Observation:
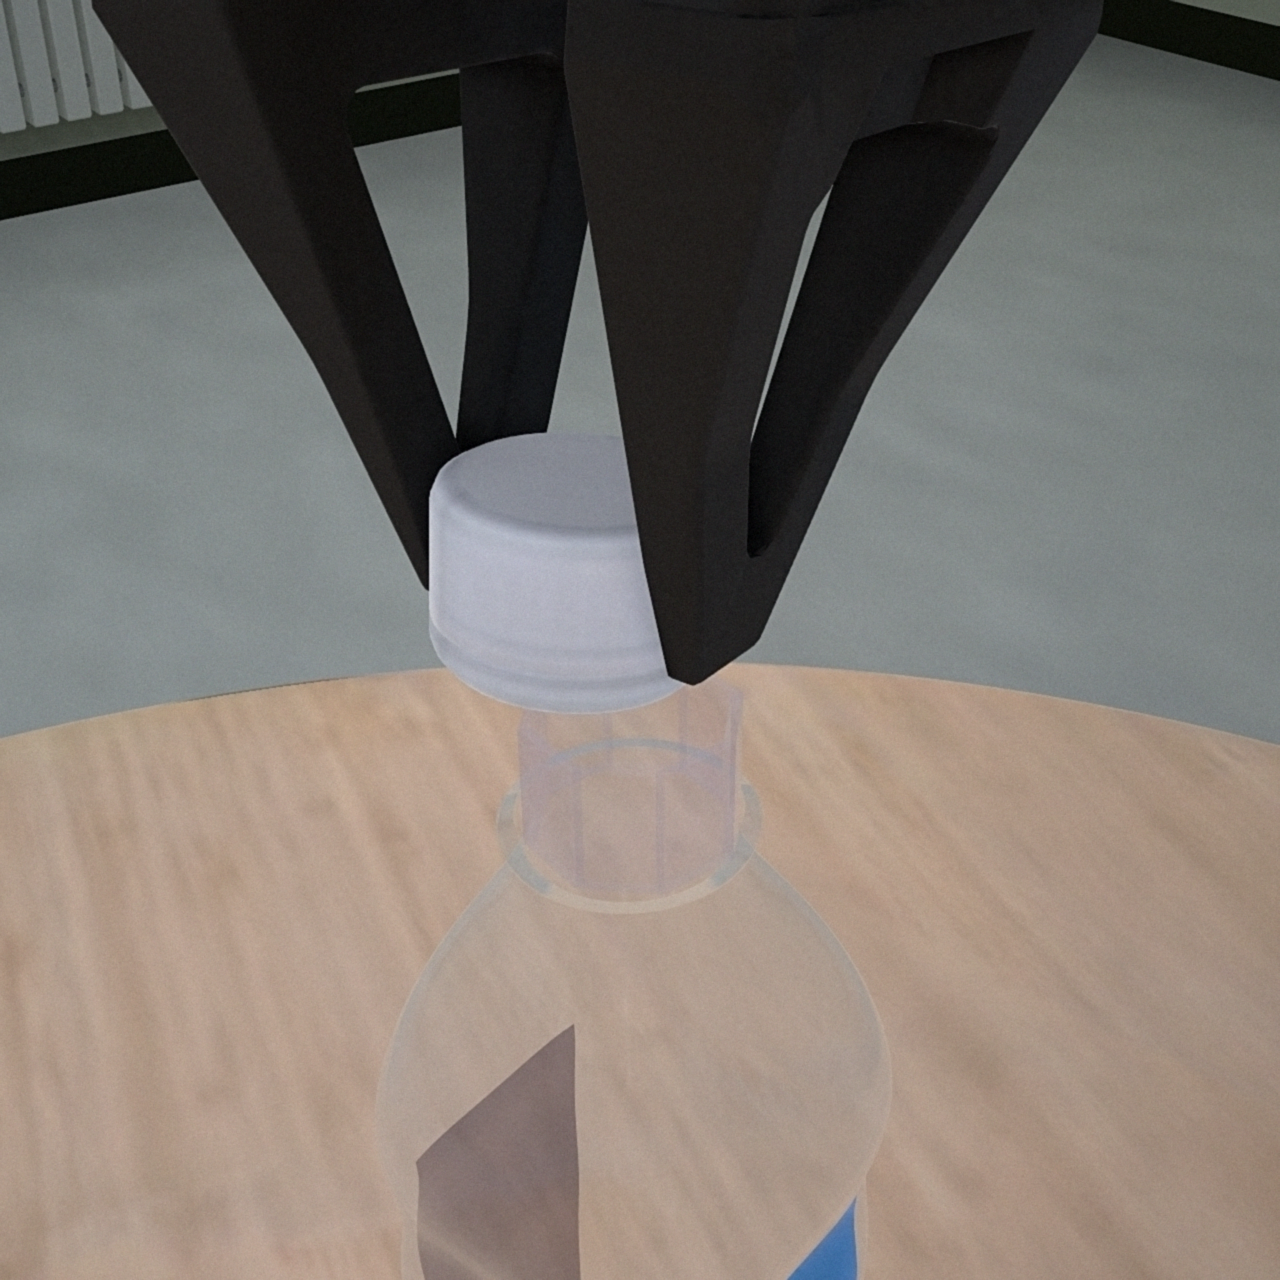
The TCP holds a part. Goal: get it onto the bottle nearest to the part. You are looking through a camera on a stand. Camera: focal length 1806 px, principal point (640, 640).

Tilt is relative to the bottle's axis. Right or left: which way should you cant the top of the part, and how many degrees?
Left, 4 degrees

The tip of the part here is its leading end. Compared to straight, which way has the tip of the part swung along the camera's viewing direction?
Toward the camera

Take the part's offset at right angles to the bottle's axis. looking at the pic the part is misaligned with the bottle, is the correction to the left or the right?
to the right

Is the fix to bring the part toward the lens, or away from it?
Toward the lens, 1.1 mm.
